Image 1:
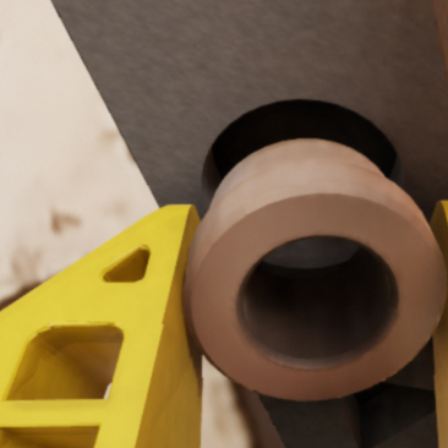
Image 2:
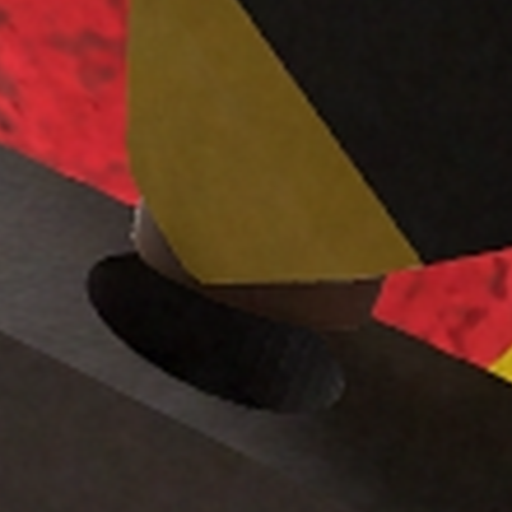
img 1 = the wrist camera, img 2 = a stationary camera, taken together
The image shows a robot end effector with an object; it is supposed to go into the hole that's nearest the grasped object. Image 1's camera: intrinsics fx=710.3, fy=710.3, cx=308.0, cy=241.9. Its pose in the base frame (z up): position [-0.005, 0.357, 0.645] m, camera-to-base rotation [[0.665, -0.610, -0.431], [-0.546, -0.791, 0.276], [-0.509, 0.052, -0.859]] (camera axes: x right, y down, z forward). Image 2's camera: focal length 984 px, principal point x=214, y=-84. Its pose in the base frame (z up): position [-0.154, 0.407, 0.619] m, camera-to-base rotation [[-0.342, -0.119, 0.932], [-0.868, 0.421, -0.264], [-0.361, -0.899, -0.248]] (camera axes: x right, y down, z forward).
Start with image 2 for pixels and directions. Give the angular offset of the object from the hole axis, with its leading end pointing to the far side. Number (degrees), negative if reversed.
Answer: -9
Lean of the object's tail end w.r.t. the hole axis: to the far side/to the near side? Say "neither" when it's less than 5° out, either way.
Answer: Far side
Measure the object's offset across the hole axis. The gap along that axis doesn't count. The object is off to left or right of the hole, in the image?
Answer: Right
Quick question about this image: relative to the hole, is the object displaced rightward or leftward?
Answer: It's displaced rightward.
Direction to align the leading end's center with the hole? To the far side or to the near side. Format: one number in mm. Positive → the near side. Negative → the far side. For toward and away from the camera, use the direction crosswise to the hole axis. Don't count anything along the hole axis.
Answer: -0.4
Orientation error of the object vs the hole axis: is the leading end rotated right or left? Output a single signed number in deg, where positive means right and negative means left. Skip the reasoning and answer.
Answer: 5
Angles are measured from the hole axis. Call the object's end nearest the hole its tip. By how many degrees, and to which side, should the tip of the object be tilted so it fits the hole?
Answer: 5° to the left
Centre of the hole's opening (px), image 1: x=302, y=191
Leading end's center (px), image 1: x=303, y=224
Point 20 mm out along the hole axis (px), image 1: x=299, y=271
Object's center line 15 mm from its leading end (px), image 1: x=312, y=276
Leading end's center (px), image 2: x=247, y=282
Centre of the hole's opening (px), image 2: x=214, y=324
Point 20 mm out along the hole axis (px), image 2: x=275, y=170
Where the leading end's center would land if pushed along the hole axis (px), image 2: x=227, y=331
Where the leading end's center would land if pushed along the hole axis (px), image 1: x=303, y=200
